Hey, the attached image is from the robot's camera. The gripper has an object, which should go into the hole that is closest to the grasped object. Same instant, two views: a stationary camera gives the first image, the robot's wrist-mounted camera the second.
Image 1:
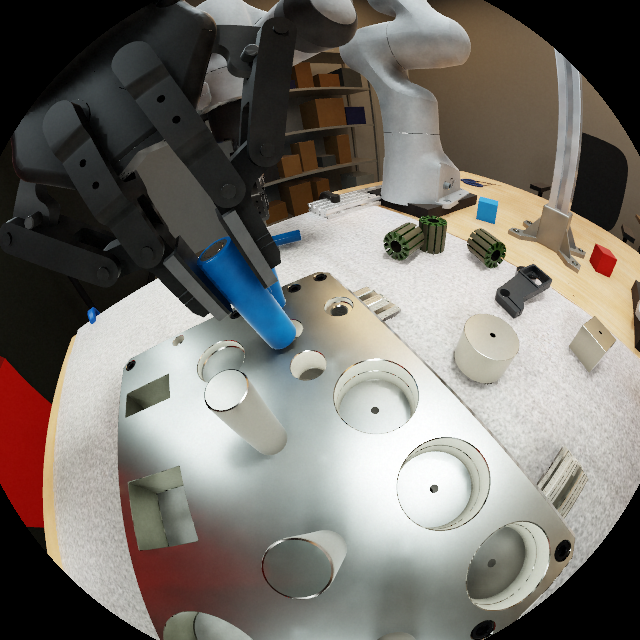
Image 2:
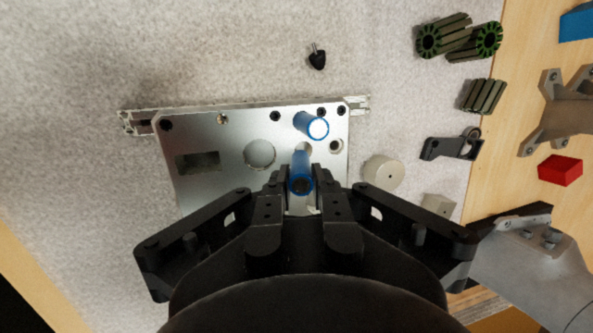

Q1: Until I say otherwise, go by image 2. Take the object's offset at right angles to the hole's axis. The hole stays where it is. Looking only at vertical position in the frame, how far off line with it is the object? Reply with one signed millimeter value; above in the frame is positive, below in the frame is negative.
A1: -6.5 mm

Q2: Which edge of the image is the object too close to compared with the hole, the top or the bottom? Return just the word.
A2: bottom

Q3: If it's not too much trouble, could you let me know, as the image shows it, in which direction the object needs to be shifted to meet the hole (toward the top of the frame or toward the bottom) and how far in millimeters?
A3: Toward the top of the frame, 6.5 mm

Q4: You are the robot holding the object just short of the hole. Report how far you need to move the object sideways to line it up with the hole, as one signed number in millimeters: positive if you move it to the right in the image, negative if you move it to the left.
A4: +4.2 mm

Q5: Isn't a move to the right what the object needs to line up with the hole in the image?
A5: Yes

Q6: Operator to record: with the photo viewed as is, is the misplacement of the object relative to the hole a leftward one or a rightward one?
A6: Leftward

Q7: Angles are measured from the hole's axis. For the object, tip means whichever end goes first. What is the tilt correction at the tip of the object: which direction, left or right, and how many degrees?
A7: Left, 14°
